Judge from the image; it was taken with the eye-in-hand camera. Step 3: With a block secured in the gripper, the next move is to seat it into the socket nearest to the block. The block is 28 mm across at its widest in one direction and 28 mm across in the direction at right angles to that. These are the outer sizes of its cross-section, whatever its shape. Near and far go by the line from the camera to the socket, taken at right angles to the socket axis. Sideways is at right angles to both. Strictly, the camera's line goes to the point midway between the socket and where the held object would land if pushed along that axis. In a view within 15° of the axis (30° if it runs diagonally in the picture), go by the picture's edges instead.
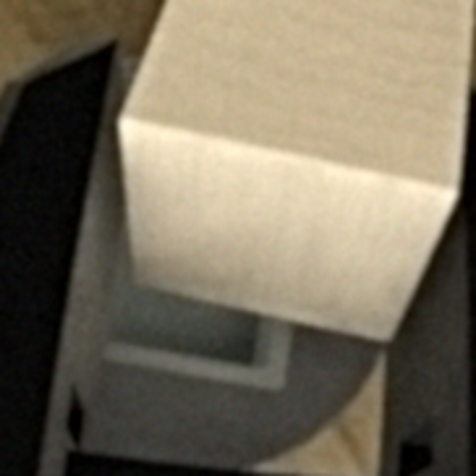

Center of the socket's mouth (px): [181, 250]
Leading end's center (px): [287, 206]
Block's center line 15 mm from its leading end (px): [301, 124]
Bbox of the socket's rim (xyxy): [57, 138, 295, 370]
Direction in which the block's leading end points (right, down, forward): [0.00, 0.58, 0.81]
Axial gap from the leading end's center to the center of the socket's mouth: 29.1 mm
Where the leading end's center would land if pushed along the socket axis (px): [249, 278]

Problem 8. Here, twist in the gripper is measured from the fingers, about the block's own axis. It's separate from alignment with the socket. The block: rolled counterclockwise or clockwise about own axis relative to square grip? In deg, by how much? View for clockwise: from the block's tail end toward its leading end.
8.7° clockwise

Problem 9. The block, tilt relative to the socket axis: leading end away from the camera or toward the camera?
Toward

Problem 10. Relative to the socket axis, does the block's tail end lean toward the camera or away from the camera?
Away

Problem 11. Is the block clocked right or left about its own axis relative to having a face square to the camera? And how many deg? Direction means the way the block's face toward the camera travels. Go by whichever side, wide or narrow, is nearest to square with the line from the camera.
2.9° left

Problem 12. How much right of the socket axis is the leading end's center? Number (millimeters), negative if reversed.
10.5

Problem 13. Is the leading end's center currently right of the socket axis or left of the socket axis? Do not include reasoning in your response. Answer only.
Right

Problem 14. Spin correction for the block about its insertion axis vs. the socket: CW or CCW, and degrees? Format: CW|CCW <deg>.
CCW 5.6

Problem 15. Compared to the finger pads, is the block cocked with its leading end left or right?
Right
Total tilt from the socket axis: 13.0°
